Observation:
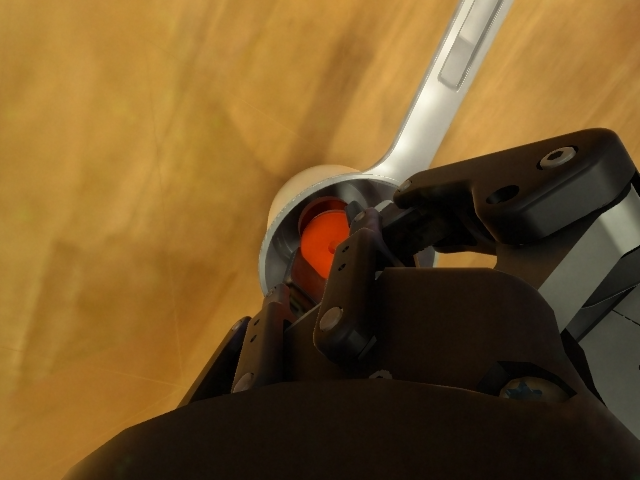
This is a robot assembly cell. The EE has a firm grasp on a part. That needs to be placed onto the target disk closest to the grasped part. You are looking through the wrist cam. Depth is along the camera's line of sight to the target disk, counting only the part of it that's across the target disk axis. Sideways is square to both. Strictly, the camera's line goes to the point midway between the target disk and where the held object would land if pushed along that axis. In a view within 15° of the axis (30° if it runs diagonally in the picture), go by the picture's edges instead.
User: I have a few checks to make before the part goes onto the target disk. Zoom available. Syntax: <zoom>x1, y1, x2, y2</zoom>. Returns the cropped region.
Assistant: <zoom>250, 180, 390, 320</zoom>
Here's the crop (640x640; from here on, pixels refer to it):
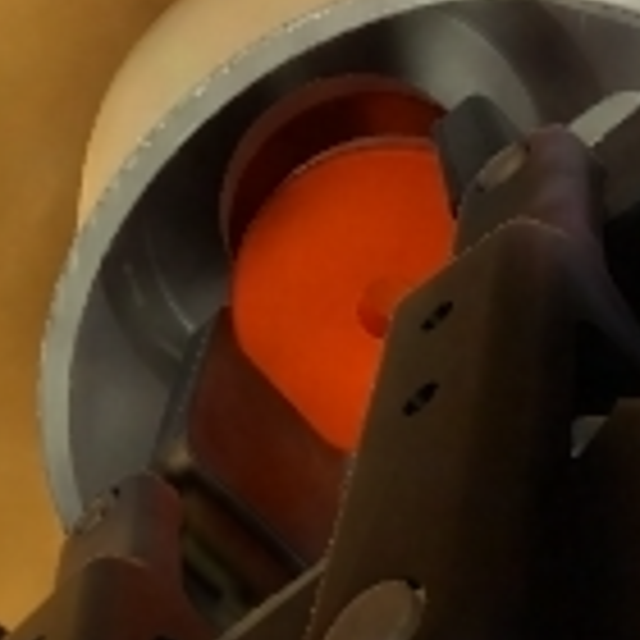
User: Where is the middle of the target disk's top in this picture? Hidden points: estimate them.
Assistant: x=367, y=228
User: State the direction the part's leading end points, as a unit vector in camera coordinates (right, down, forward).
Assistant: [0.13, -0.24, 0.96]
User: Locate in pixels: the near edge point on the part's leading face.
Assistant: x=324, y=150
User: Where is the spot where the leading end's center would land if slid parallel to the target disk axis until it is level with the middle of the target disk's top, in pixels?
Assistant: x=362, y=230
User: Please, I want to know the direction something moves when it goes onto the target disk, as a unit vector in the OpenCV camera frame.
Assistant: [-0.20, -0.40, 0.89]
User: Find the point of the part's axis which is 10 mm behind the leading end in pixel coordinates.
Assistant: x=389, y=308
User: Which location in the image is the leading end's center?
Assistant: x=396, y=286
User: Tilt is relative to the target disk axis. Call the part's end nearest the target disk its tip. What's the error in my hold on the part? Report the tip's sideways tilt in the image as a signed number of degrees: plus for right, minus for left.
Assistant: 10.9°
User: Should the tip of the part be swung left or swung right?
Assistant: It should be swung left.
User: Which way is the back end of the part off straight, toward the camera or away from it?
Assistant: Toward the camera, by 18.7°.
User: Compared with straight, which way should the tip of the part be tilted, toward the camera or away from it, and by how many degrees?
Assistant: Toward the camera, 18.7°
